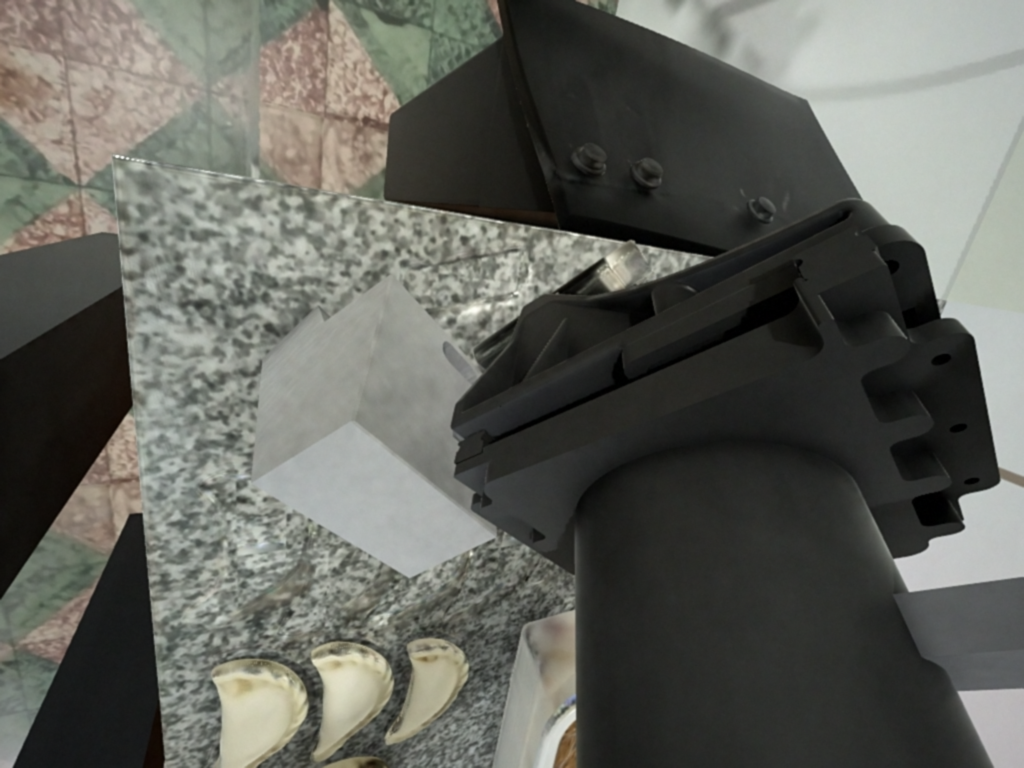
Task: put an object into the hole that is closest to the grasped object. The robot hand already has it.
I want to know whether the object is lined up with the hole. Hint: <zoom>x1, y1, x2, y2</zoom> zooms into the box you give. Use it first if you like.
<zoom>320, 200, 630, 510</zoom>
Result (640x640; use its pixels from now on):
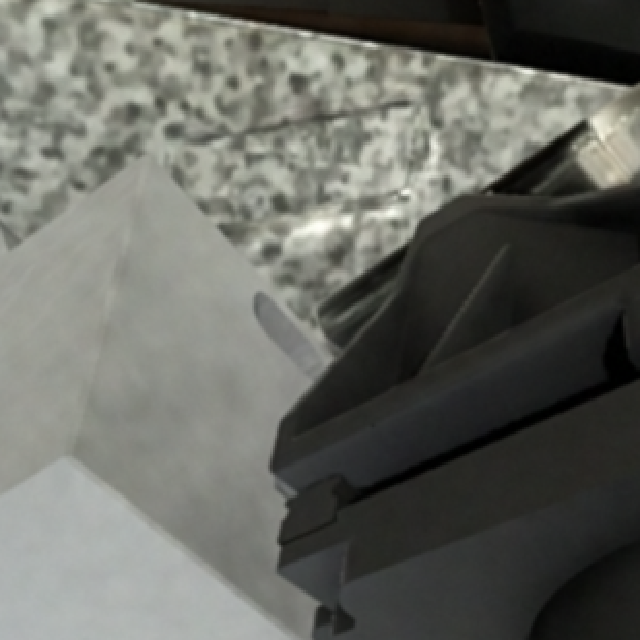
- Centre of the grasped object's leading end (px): x=349, y=345
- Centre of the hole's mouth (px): x=291, y=340
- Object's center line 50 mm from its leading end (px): x=544, y=216
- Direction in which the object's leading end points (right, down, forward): [-0.78, 0.49, 0.38]
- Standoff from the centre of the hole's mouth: 13.1 mm
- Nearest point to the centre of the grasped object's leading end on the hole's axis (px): x=339, y=311
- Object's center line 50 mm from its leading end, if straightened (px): x=553, y=223
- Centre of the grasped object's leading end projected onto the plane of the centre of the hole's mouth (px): x=300, y=374

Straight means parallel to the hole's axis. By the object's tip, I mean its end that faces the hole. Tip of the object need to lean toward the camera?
Yes

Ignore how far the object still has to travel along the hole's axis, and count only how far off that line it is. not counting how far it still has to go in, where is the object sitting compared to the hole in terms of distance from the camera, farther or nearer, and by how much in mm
nearer, 6.4 mm

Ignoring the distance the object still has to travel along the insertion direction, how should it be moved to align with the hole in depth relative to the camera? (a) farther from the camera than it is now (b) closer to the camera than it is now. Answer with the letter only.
a

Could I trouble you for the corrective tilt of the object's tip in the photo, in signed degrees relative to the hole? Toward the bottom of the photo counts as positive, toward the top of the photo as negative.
-3°

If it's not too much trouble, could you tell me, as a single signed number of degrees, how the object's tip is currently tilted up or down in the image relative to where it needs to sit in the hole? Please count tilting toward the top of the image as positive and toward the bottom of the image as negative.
-3°
